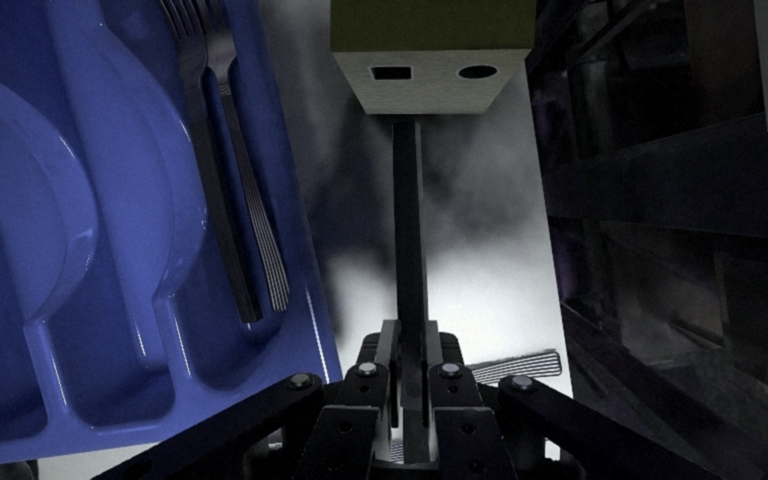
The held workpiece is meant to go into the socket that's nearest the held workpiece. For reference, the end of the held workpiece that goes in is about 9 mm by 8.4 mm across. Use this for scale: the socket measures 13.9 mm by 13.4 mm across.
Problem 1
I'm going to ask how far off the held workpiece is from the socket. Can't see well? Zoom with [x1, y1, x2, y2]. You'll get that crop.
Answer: [320, 40, 510, 230]
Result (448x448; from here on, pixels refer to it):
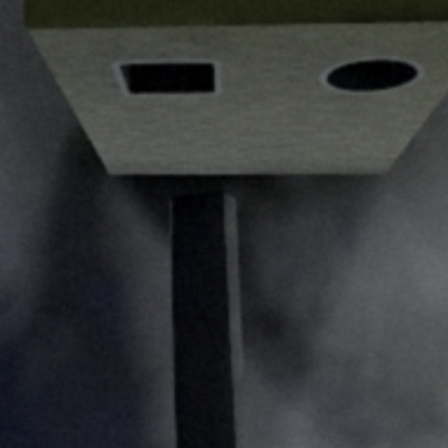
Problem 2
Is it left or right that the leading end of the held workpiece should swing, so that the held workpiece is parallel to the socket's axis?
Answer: Right
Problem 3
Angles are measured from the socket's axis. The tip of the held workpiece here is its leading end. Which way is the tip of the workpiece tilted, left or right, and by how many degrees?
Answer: Left, 4 degrees
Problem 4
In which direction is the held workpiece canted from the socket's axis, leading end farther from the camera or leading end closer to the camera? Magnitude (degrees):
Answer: 2° closer
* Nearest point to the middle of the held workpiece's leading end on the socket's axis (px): (166, 197)
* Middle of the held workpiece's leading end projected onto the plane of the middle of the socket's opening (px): (206, 78)
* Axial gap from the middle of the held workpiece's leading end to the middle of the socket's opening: 17.7 mm
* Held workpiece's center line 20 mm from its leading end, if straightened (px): (200, 327)
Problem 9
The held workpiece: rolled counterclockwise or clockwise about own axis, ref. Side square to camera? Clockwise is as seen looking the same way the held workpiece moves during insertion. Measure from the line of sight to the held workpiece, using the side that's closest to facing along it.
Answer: Counterclockwise
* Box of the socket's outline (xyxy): [118, 62, 215, 94]
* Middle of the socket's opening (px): (169, 78)
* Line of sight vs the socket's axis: 71°
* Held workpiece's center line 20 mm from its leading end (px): (208, 327)
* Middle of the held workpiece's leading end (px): (203, 197)
